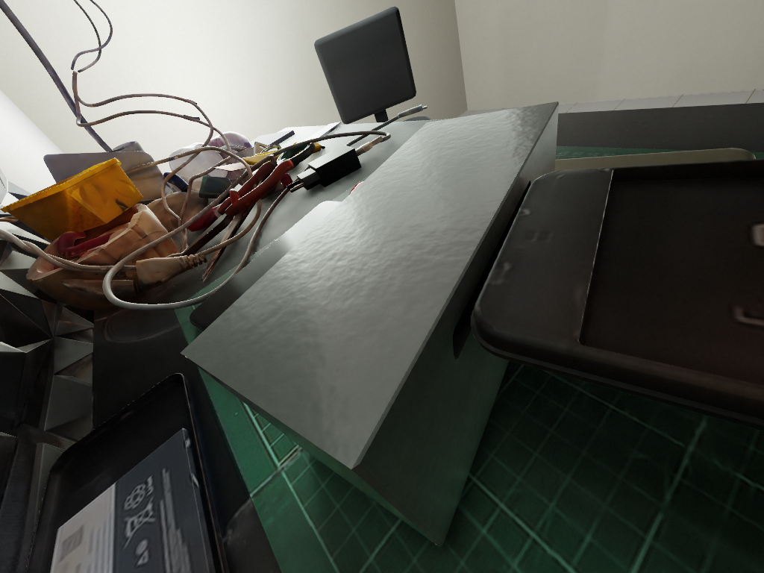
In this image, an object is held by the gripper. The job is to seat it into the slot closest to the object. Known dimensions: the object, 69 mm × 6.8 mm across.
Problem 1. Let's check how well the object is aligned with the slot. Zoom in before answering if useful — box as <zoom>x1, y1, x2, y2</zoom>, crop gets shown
<zoom>314, 0, 764, 450</zoom>
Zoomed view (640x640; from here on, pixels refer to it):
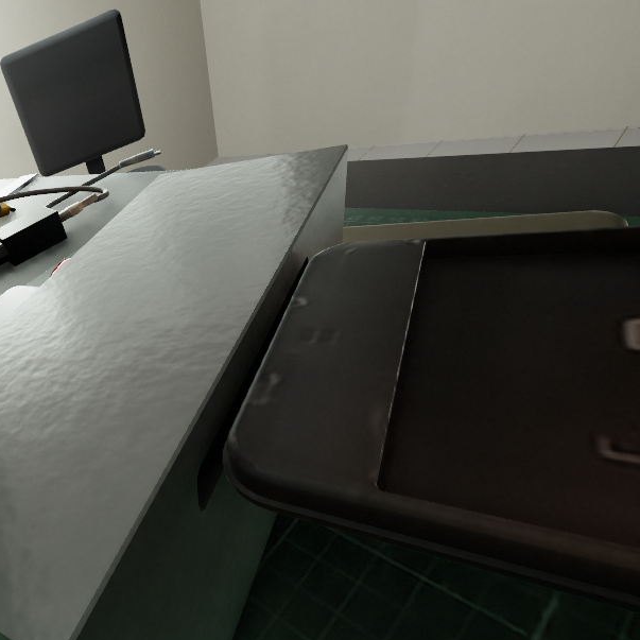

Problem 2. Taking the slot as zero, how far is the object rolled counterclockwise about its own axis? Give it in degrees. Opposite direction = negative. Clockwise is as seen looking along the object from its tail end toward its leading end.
1

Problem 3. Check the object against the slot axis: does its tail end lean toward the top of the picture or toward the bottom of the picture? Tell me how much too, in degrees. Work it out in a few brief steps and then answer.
Leading end at (269, 344)
30 mm back along its center line: (471, 358)
If it were straight, that would be at (470, 360)
The difference has a component of 2.4 px toward the top of the picture
At about 6.68 px/mm, that's 2.4 / 6.68 = 0.4 mm
Its tail end leans asin(0.4 / 30) = 1° that way, so its leading end points toward the bottom of the picture
Answer: 1 degree up

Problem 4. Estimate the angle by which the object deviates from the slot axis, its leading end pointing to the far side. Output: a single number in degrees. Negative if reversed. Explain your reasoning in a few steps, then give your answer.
Leading end at (269, 344)
30 mm back along its center line: (471, 358)
If it were straight, that would be at (470, 360)
The difference has a component of 0.1 px to the far side
At about 0.75 px/mm, that's 0.1 / 0.75 = 0.1 mm
Its tail end leans asin(0.1 / 30) = 0° that way
Answer: 0

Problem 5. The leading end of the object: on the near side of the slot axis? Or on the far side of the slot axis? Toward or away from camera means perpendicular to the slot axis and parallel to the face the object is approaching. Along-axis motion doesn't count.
near side

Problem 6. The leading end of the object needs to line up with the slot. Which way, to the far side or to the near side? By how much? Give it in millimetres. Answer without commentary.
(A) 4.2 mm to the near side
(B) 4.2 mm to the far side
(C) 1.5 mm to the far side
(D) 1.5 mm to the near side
B
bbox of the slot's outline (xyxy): [197, 259, 309, 510]
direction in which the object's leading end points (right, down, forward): [-0.81, -0.15, 0.57]
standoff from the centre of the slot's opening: 1.4 mm
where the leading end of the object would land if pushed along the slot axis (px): (261, 343)
